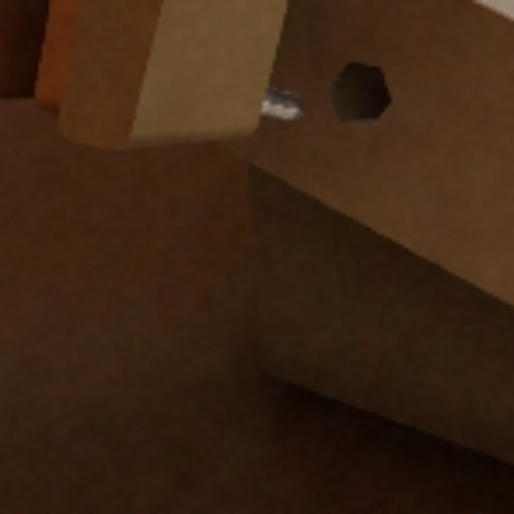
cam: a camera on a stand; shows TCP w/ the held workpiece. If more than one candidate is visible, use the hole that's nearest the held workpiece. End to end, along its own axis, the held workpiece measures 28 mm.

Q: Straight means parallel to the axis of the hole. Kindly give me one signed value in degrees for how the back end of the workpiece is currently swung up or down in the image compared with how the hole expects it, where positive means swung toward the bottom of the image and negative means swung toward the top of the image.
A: -7°
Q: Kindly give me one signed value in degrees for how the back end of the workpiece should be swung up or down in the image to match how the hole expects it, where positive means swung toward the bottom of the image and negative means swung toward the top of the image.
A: +7°
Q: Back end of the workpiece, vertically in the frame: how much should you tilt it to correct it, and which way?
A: 7°, down
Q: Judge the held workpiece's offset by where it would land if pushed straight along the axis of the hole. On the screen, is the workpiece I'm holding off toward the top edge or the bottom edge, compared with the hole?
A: bottom
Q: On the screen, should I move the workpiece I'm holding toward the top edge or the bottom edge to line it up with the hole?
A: top
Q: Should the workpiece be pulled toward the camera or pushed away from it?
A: pushed
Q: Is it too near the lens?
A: Yes
